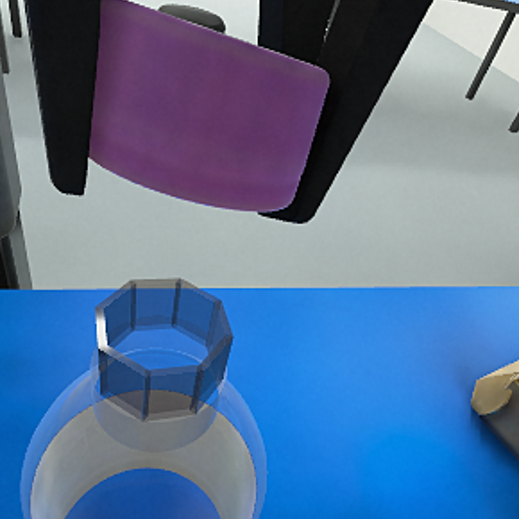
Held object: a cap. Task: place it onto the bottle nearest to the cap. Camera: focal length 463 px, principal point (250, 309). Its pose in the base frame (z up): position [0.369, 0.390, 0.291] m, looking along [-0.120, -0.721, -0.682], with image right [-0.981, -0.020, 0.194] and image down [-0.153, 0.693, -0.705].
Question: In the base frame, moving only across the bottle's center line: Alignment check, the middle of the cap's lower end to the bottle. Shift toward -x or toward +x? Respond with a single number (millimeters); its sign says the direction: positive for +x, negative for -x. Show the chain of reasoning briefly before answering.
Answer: Move to the right ≈ -1.5 mm, along [-1.00, -0.07, 0.00]
Move away from the viewer ≈ -3.3 mm, along [0.07, -1.00, 0.00]
x: -1.5 × -1.0 + -3.3 × 0.07 = 1.3 mm
Answer: 1.3
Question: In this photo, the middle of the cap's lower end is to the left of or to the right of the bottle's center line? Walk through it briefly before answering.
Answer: Bottom at (191, 167), bottle at (164, 322)
Gap along the axis ≈ 28.5 mm
Pushed straight on, it lands at (174, 309)
Its miss has a component of 8.2 px to the right
Scale that way ≈ 5.63 px/mm
Offset = 8.2 / 5.63 = 1.5 mm
Answer: Right
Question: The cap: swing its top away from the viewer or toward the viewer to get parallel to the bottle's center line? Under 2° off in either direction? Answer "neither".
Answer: Toward
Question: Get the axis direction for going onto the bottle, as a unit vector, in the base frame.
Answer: [0.00, 0.00, -1.00]
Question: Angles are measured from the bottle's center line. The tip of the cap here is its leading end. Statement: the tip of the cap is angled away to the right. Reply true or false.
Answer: false
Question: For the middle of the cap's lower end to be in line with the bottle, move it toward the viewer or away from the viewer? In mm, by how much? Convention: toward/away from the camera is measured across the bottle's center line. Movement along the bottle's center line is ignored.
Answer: 3.3 mm toward
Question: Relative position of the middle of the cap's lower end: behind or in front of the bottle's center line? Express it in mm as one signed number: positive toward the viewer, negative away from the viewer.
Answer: -3.3
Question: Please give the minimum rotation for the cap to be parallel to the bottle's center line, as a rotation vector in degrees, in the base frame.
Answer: [-13, 6, 0]
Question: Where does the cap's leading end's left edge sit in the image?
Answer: (80, 137)
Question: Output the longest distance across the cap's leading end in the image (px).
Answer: 222
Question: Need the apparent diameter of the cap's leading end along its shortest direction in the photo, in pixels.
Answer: 58
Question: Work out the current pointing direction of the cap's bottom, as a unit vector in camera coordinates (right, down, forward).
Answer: [-0.29, 0.83, 0.48]
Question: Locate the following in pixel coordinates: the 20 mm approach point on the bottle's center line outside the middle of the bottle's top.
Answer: (174, 229)
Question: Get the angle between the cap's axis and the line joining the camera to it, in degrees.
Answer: 75
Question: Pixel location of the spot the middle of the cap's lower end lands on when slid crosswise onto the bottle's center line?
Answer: (179, 177)
